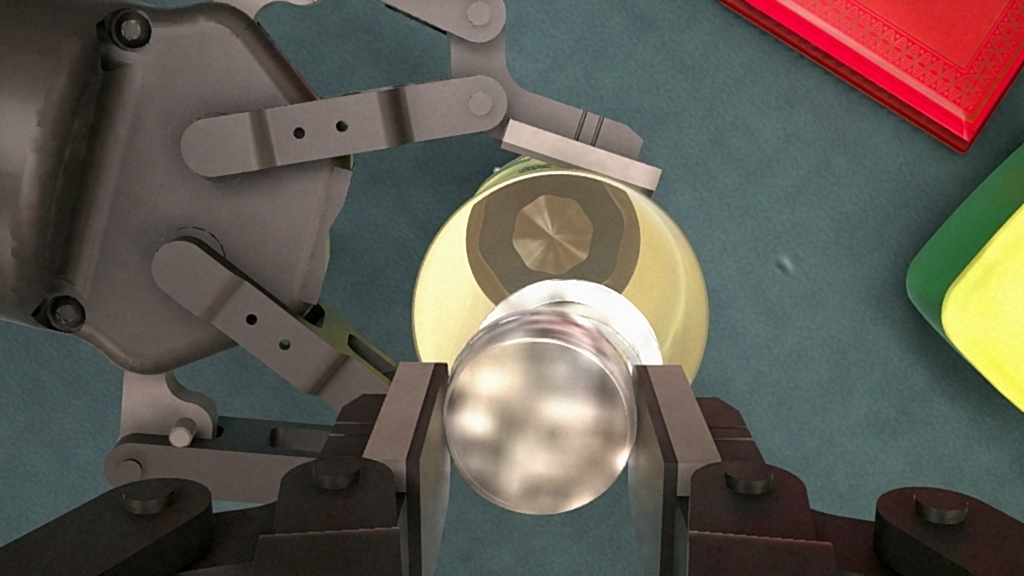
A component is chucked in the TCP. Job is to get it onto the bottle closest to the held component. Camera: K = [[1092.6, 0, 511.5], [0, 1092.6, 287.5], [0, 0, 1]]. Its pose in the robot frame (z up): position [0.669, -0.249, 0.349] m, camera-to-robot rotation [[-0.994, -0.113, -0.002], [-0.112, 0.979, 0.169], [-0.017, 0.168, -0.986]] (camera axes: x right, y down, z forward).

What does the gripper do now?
Tilt the component's rear end 2 deg toward the camera, pivoting on its leading end. Move the component 4.0 mm right and 0.6 mm away from the camera. Then push it straight on.
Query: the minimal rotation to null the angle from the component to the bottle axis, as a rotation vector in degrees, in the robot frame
[2, 0, 0]
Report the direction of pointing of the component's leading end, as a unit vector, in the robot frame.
[-0.01, -0.04, -1.00]
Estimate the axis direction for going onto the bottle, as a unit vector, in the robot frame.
[0.00, 0.00, -1.00]
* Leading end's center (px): x=540, y=398
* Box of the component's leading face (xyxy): [446, 307, 634, 487]
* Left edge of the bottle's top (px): x=484, y=400
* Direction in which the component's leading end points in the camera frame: [0.03, -0.21, 0.98]
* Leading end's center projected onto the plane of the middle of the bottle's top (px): x=539, y=392
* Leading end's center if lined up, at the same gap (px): x=567, y=400
